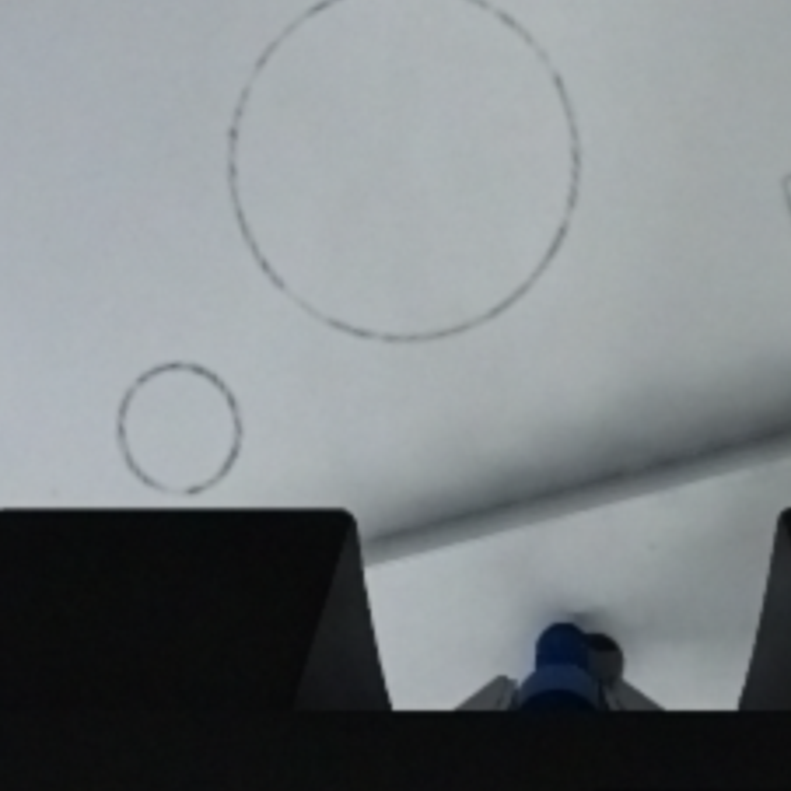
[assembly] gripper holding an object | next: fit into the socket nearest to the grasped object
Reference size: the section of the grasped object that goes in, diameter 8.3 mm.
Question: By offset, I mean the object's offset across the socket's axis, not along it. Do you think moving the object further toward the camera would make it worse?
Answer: Yes

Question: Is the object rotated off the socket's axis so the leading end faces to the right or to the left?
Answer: Left

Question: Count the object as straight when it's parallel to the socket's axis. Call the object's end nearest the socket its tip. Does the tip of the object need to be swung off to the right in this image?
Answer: Yes.

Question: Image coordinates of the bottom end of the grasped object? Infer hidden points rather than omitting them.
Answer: (563, 648)

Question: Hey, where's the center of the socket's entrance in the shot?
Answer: (595, 663)

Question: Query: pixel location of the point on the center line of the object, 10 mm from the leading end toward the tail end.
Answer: (561, 678)

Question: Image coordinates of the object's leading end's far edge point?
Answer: (556, 675)

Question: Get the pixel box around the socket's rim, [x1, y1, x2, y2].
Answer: [566, 633, 624, 693]

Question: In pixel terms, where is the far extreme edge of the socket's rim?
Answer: (588, 692)

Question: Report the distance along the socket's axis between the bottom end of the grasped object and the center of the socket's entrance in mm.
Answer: 2.1 mm

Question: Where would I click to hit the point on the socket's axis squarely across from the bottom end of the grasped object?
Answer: (593, 670)

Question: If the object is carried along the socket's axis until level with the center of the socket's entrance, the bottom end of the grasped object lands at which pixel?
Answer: (564, 642)
